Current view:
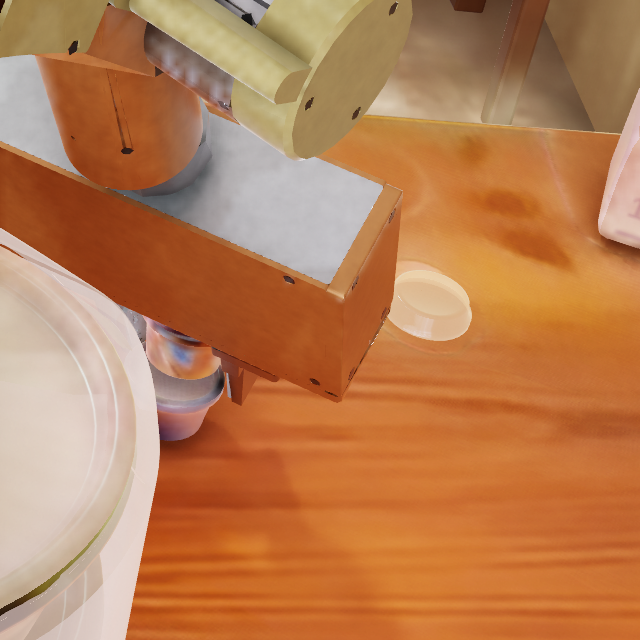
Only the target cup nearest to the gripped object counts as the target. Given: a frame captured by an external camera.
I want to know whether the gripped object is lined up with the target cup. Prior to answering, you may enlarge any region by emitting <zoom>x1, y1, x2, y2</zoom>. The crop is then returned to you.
<zoom>50, 250, 260, 460</zoom>
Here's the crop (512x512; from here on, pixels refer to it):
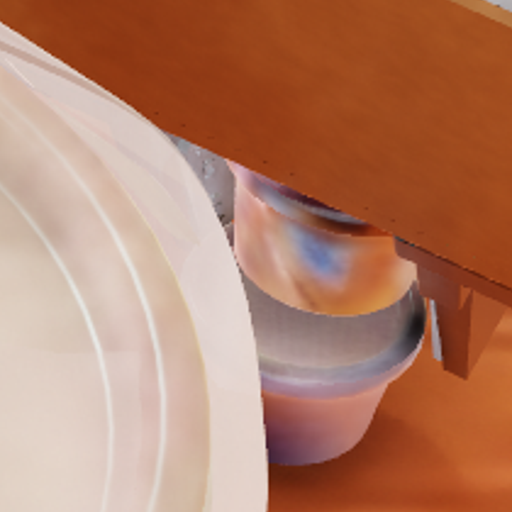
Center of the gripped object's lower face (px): (322, 261)
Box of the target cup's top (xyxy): [181, 209, 427, 380]
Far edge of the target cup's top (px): (322, 213)
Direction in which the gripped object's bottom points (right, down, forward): [-0.23, 0.79, 0.56]
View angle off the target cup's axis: 49°
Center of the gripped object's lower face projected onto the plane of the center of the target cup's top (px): (319, 278)
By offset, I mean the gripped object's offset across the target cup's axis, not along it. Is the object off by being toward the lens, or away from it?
Away from the lens, 4.2 mm.
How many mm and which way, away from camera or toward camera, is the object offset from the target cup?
4.2 mm away from the camera.
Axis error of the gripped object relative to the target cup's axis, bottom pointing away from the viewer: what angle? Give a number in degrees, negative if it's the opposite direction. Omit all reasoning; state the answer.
-4
